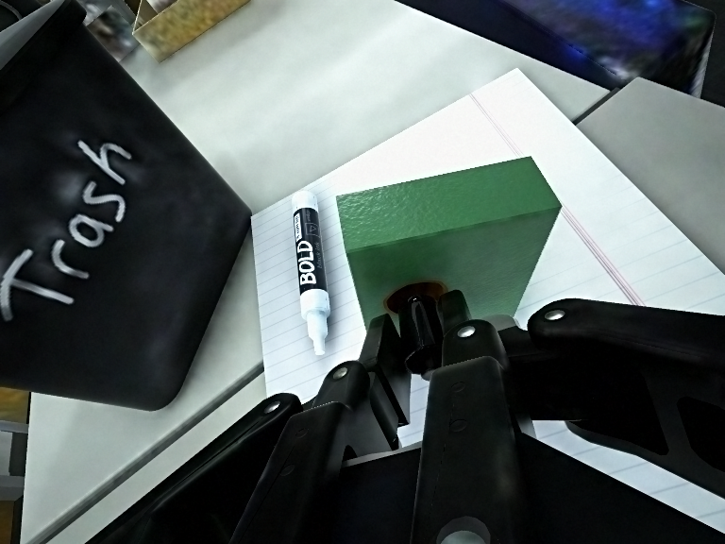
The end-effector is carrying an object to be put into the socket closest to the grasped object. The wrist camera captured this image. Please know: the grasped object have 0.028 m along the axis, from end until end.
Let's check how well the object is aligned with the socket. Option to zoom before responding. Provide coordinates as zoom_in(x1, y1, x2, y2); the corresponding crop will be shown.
zoom_in(340, 250, 480, 390)
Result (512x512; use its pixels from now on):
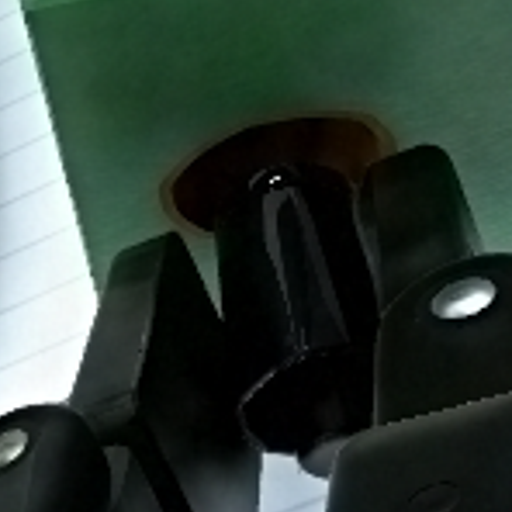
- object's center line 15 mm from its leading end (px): (316,332)
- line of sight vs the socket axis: 61°
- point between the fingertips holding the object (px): (306,283)
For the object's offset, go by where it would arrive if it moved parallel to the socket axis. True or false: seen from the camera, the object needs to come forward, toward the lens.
True
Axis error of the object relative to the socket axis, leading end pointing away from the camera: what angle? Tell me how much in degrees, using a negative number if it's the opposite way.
+10
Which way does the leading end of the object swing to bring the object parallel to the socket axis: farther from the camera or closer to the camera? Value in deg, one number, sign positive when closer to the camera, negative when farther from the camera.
+10
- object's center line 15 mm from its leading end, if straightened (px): (323,345)
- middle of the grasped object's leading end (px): (285,209)
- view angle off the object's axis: 52°
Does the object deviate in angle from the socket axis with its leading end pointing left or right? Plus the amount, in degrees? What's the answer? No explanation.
1° right
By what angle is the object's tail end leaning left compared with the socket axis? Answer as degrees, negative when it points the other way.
+1
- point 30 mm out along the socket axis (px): (360,466)
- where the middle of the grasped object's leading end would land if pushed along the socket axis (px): (280,191)
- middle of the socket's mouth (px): (279,178)
